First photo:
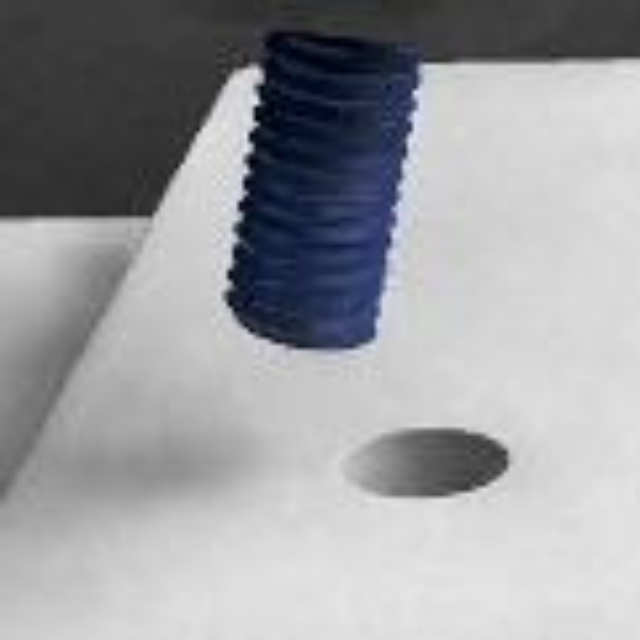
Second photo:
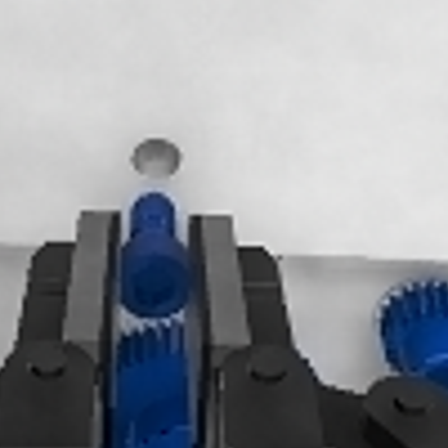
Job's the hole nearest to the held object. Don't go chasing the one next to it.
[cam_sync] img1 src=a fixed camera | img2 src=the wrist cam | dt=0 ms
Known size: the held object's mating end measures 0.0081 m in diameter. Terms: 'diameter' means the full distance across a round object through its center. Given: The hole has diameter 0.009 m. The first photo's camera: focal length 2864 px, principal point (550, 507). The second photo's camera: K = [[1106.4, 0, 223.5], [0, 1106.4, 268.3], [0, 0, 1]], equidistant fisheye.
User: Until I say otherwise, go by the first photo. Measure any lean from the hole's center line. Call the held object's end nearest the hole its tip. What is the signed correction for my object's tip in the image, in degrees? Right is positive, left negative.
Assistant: 12°
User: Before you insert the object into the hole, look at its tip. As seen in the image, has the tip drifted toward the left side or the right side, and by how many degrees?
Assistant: The left side, 12 degrees
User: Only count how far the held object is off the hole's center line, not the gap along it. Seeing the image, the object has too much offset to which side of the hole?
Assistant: The left
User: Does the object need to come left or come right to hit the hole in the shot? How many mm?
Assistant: Right, 6.1 mm
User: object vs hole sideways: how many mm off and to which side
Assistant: 6.1 mm, left
